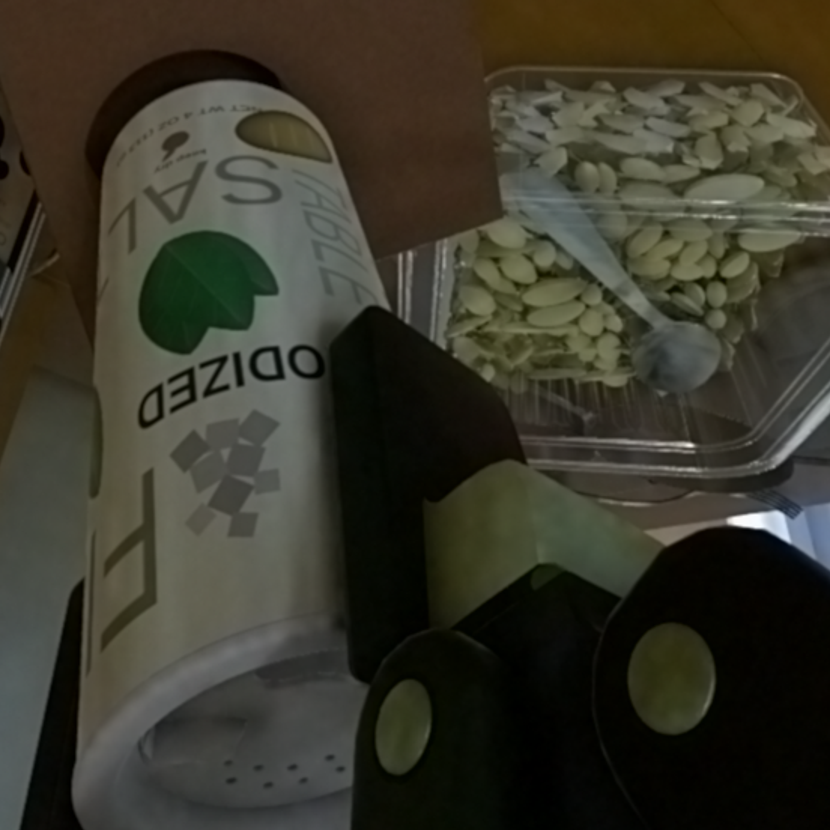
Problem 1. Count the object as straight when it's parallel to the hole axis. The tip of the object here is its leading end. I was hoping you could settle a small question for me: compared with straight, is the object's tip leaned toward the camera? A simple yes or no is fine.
Yes
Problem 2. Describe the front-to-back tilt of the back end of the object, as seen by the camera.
Leaning away from the camera
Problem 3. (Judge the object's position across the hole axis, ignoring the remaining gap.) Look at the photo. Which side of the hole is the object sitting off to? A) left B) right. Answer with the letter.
B
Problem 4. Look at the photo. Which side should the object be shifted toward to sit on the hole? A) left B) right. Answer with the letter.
A
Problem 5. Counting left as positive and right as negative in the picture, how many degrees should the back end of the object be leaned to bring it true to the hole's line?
-9°
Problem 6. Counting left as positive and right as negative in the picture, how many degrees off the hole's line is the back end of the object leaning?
9°
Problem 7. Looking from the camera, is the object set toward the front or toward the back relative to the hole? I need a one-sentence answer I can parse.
It is set toward the back.
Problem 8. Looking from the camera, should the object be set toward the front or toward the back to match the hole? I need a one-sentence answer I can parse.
It should be set toward the front.
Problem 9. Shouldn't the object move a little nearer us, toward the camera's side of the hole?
Yes
